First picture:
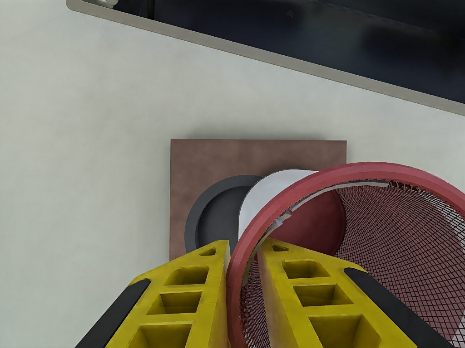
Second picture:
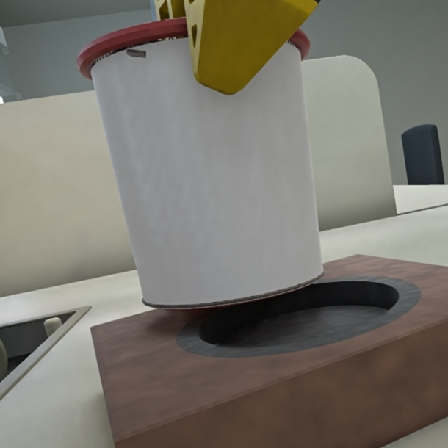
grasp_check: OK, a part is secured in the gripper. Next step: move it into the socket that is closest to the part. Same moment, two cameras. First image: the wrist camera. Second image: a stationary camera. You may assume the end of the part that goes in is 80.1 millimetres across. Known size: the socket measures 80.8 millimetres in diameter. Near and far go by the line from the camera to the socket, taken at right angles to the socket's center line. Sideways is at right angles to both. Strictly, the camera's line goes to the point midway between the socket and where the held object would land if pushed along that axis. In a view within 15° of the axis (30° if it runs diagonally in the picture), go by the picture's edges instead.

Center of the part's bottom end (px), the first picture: (291, 222)
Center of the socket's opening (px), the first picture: (246, 237)
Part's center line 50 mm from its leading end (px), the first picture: (315, 248)
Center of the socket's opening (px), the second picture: (298, 308)
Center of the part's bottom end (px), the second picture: (236, 287)
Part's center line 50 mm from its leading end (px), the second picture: (217, 173)
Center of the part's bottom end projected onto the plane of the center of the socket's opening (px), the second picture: (240, 305)
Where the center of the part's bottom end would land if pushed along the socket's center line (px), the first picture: (289, 219)

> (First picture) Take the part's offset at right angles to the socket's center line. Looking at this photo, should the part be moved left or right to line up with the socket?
It should be moved left.

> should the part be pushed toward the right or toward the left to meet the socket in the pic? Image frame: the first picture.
toward the left

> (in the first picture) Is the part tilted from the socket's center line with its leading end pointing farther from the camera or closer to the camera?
Closer
